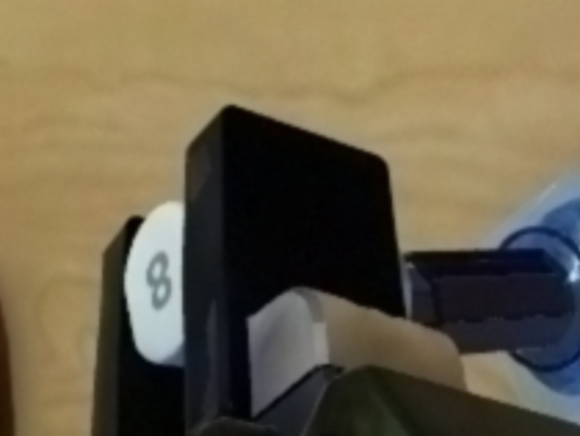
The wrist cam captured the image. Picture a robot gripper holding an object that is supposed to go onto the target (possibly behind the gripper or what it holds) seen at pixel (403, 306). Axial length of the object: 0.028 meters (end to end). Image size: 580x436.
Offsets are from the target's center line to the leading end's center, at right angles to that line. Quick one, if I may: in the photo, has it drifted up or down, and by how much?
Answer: Up, 0.8 mm
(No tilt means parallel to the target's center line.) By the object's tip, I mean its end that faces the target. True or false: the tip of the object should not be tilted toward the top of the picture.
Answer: False
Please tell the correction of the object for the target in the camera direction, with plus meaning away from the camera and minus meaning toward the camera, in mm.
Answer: +1.6 mm
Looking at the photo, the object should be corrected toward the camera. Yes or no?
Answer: No
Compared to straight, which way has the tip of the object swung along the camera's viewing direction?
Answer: Toward the camera
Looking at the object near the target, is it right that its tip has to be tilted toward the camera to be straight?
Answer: No
